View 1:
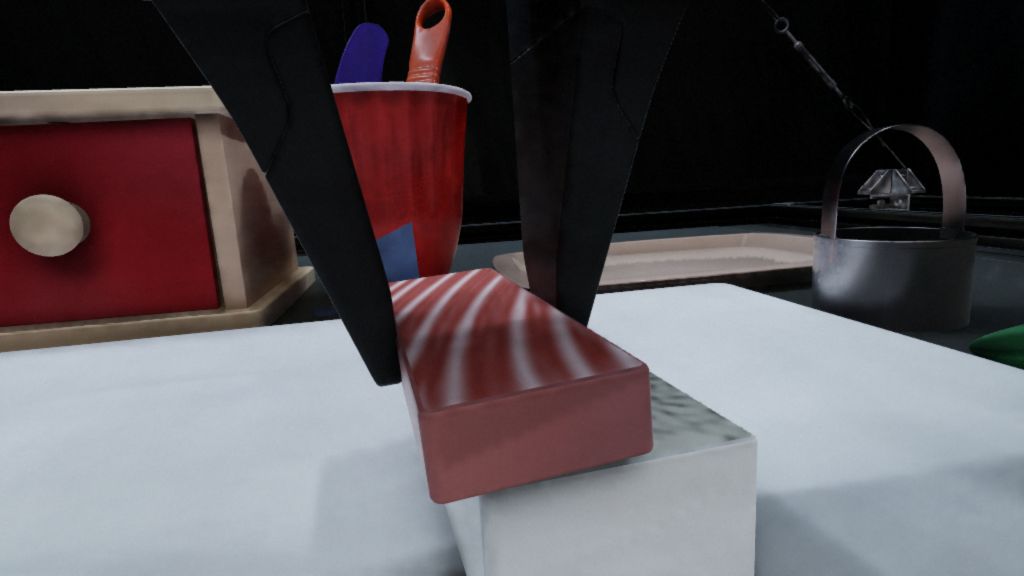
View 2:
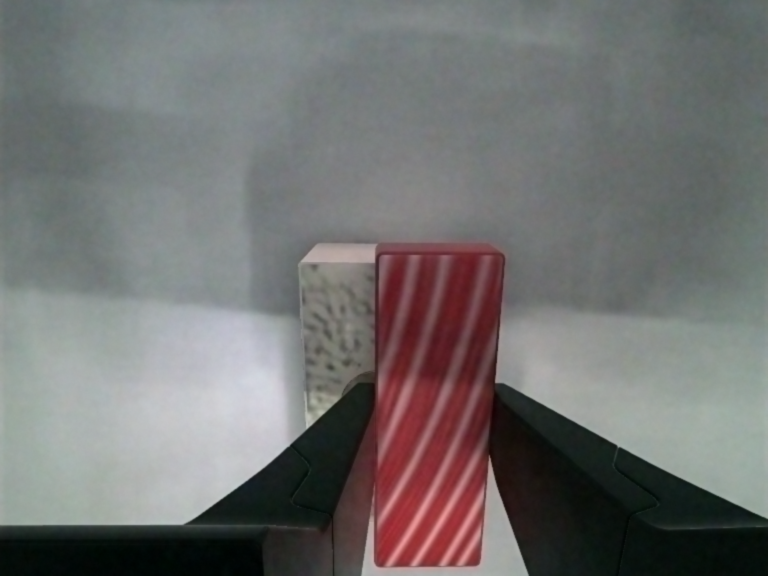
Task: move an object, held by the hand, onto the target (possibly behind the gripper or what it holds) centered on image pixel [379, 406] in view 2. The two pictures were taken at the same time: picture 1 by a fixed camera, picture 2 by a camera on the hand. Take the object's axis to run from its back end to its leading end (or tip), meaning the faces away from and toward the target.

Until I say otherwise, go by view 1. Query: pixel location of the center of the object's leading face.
[477, 373]

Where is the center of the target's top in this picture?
[538, 368]

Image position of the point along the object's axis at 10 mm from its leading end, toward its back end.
[470, 315]

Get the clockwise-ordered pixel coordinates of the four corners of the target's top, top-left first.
[413, 332], [565, 314], [763, 431], [479, 486]

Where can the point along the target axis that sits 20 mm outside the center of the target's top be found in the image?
[533, 255]

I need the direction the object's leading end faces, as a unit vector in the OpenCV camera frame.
[0.11, 0.97, 0.21]

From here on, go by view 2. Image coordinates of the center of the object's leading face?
[427, 400]

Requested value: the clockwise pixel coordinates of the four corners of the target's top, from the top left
[296, 261], [463, 263], [449, 528], [309, 524]

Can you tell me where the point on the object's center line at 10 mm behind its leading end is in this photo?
[433, 423]

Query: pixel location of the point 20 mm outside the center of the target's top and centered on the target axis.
[374, 458]

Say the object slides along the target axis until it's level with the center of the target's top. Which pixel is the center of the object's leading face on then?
[427, 397]

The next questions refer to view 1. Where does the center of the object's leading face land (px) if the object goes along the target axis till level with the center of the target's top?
[478, 382]

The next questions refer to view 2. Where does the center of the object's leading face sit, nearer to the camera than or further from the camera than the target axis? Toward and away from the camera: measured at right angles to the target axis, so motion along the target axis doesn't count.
nearer

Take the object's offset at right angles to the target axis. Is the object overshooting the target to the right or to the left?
right

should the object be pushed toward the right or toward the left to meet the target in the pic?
toward the left

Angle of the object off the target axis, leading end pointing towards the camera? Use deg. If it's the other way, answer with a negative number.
0

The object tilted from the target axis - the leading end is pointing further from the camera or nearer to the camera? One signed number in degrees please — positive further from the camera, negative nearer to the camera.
0

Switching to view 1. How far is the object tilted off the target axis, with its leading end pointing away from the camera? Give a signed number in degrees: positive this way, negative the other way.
1

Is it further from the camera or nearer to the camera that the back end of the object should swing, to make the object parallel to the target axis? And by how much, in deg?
further, 1 degree
